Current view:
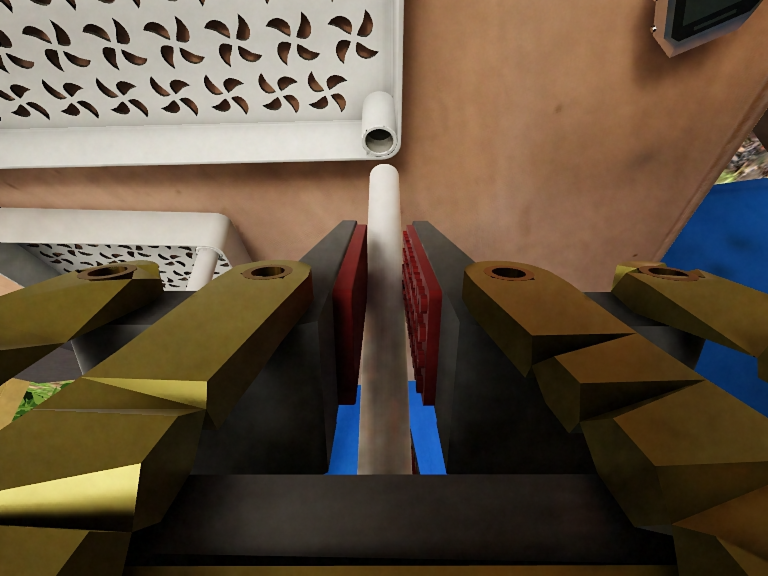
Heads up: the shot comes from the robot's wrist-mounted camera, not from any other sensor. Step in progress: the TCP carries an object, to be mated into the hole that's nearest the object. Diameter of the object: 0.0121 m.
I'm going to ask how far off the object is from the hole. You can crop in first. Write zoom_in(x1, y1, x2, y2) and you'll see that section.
zoom_in(300, 80, 490, 270)
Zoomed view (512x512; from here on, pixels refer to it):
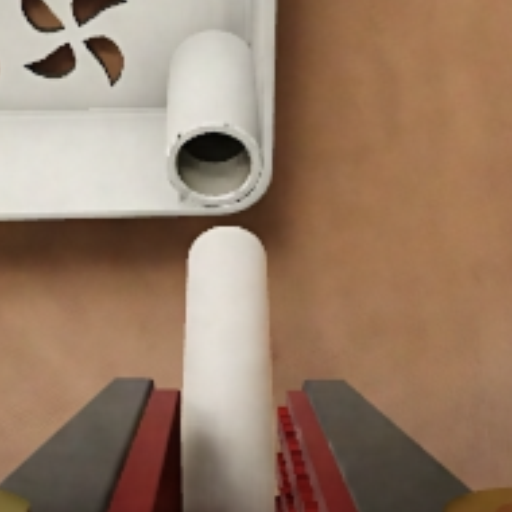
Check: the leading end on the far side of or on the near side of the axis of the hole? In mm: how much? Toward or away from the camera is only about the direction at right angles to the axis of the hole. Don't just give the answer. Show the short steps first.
Leading end at (227,259), hole at (213,166)
Gap along the axis ≈ 18.9 mm
Pushed straight in, it lands at (226,178)
Its miss has a component of 11.5 px to the far side
Scale that way ≈ 5.13 px/mm
Offset = 11.5 / 5.13 = 2.2 mm
Answer: far side, 2.2 mm
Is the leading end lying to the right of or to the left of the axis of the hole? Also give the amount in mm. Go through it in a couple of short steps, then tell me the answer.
Leading end at (227,259), hole at (213,166)
Gap along the axis ≈ 18.9 mm
Pushed straight in, it lands at (226,178)
Its miss has a component of 12.7 px right
Scale that way ≈ 6.05 px/mm
Offset = 12.7 / 6.05 = 2.1 mm
Answer: right, 2.1 mm
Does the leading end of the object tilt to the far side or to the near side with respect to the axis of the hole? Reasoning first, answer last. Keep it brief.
If it were straight, the object would be seen about 43° from end-on
It's seen about 34° from end-on
Its tail end leans 43 - 34 = 9° to the near side, so its leading end points to the far side
Answer: far side
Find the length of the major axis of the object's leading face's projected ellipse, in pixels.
78 px
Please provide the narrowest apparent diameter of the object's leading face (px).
67 px
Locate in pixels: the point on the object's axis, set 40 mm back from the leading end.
(227,440)
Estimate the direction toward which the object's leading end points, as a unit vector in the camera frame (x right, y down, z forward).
[0.00, -0.78, 0.62]
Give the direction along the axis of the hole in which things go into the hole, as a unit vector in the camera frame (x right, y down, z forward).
[-0.01, -0.87, 0.49]
